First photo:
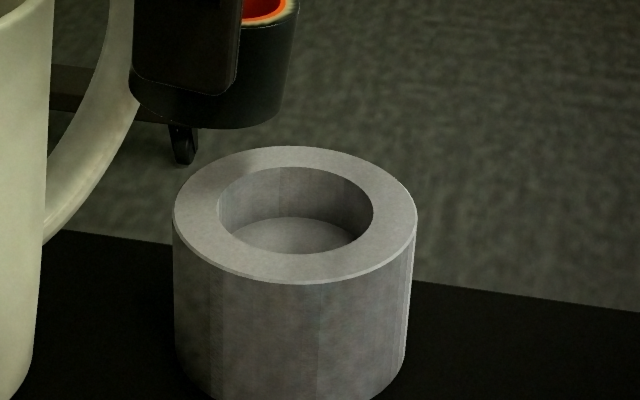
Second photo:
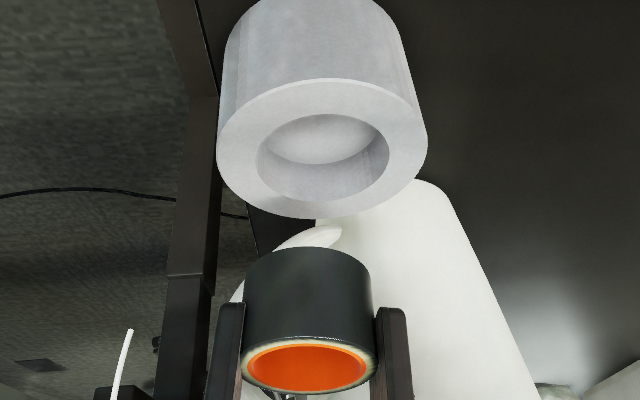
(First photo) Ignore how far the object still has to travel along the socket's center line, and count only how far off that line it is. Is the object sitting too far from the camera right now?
Yes
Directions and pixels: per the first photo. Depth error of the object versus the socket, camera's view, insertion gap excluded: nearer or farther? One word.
farther
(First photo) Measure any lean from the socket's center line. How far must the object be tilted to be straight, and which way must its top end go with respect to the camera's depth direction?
2 degrees, top end toward the camera
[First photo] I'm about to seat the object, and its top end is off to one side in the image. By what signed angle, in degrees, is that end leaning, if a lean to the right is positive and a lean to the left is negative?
8°
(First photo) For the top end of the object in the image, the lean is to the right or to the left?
right
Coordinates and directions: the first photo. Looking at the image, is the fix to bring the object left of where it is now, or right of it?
The fix is to bring it right.
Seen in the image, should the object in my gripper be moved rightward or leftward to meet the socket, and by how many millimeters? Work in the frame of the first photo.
Rightward, 21.3 mm
